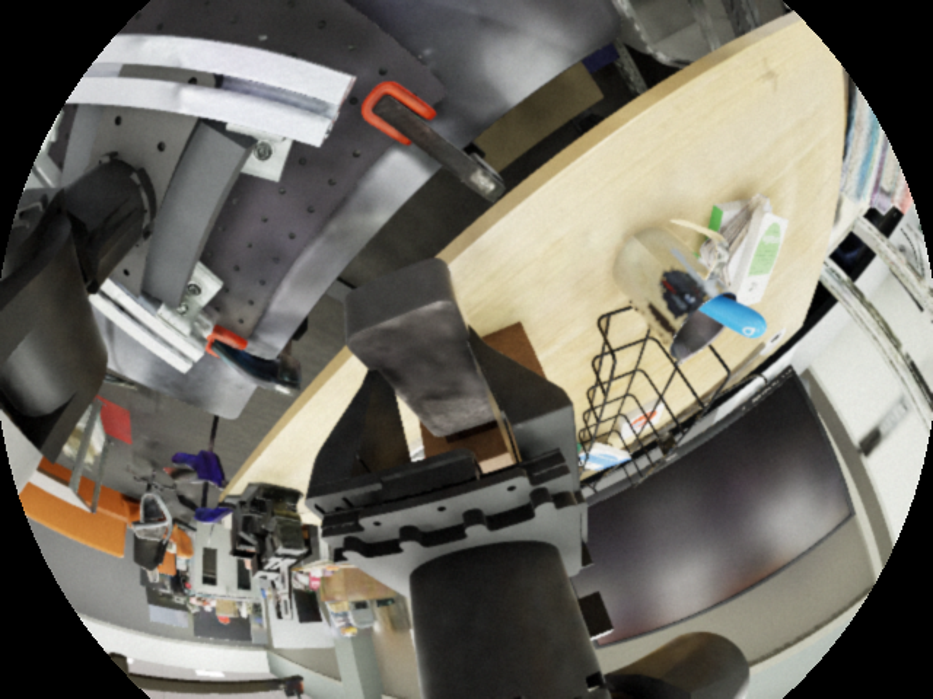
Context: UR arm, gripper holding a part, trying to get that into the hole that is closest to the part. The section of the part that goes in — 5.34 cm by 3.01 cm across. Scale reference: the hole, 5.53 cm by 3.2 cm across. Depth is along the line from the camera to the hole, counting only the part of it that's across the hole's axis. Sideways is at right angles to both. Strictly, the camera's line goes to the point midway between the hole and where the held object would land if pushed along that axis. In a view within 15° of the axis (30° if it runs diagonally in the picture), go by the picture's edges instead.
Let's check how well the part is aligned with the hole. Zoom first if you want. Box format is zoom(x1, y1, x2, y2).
zoom(290, 250, 560, 520)
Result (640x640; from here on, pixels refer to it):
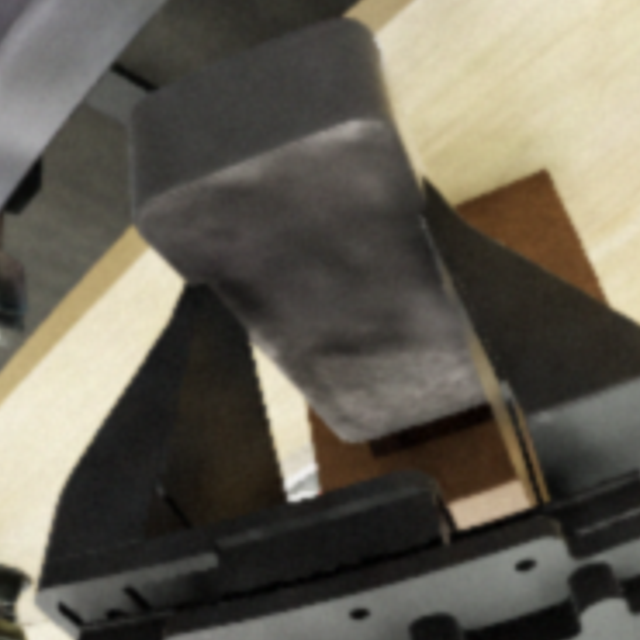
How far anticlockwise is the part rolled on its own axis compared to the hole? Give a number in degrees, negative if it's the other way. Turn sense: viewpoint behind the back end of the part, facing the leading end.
0.6
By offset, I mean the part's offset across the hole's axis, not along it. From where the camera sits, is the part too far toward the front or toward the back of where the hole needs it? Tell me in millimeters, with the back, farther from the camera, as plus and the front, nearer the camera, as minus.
+5.4 mm
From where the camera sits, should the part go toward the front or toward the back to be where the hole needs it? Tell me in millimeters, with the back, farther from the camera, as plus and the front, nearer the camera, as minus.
-5.4 mm
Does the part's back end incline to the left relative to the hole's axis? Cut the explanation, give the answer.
no
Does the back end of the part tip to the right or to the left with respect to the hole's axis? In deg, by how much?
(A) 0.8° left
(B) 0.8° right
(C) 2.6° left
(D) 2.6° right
D
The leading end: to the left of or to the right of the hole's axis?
left
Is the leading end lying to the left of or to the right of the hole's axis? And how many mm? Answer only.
left, 4.7 mm
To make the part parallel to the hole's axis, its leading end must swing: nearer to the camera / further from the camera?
nearer
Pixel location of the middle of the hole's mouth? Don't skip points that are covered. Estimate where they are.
(443, 389)
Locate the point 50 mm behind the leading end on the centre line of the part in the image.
(369, 306)
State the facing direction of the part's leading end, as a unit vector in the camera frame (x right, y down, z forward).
[0.24, 0.54, 0.81]
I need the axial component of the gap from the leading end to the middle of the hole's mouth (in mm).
4.6 mm
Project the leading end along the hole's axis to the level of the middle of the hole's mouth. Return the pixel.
(422, 386)
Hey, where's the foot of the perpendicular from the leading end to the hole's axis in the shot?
(439, 383)
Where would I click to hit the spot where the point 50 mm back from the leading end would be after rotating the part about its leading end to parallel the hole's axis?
(353, 299)
